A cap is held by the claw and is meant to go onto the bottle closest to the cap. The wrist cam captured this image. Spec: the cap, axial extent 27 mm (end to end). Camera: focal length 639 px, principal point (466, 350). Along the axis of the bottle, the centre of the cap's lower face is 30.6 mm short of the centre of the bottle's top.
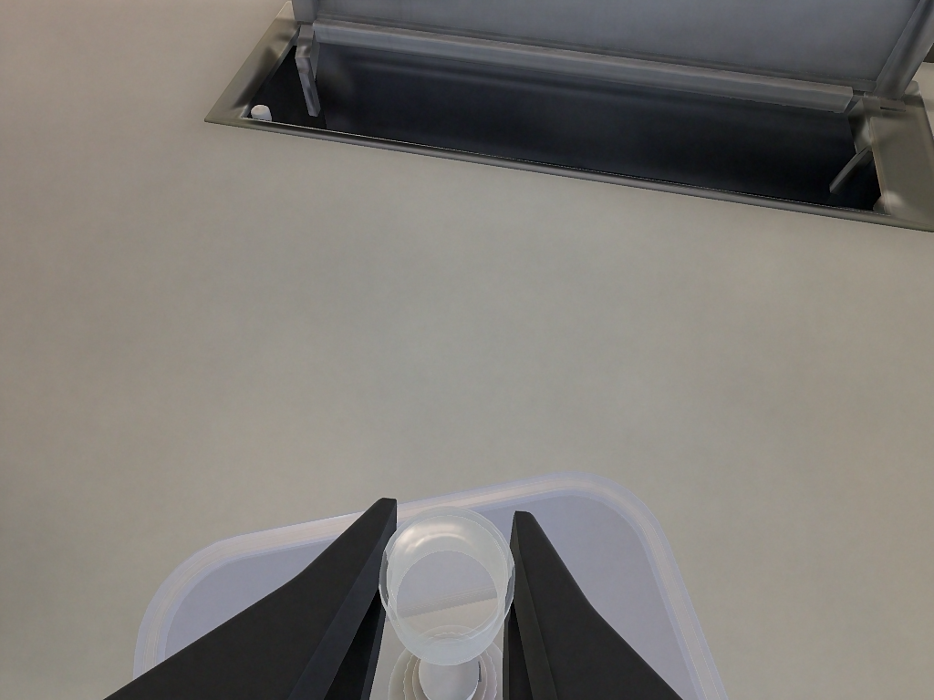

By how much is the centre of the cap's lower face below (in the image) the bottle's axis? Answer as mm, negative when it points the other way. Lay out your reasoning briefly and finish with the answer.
Bottom at (447, 602), bottle at (448, 670)
Gap along the axis ≈ 30.6 mm
Pushed straight on, it lands at (449, 632)
Its miss has a component of 38.1 px up in the image
Scale that way ≈ 4.84 px/mm
Offset = 38.1 / 4.84 = 7.9 mm
So: -7.9

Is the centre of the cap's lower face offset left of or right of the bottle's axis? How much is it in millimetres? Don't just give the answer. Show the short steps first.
Bottom at (447, 602), bottle at (448, 670)
Gap along the axis ≈ 30.6 mm
Pushed straight on, it lands at (449, 632)
Its miss has a component of 0.4 px right
Scale that way ≈ 4.43 px/mm
Offset = 0.4 / 4.43 = 0.1 mm
So: Right, 0.1 mm

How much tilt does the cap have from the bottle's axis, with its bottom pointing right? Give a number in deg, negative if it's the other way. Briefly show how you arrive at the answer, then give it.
Bottom at (447, 602)
20 mm back along its center line: (447, 580)
If it were straight, that would be at (445, 575)
The difference has a component of 2.5 px right
At about 6.14 px/mm, that's 2.5 / 6.14 = 0.4 mm
Its tail end leans asin(0.4 / 20) = 1° that way, so its bottom points left
So: -1

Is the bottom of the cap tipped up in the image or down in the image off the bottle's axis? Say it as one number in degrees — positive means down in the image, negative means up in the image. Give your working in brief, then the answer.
Bottom at (447, 602)
20 mm back along its center line: (447, 580)
If it were straight, that would be at (445, 575)
The difference has a component of 5.0 px down in the image
At about 6.33 px/mm, that's 5.0 / 6.33 = 0.8 mm
Its tail end leans asin(0.8 / 20) = 2° that way, so its bottom points up in the image
So: -2
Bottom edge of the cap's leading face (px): (446, 666)
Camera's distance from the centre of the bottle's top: 15.9 cm
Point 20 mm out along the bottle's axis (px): (447, 656)
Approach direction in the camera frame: [-0.01, 0.55, 0.83]
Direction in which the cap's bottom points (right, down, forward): [-0.03, 0.52, 0.85]
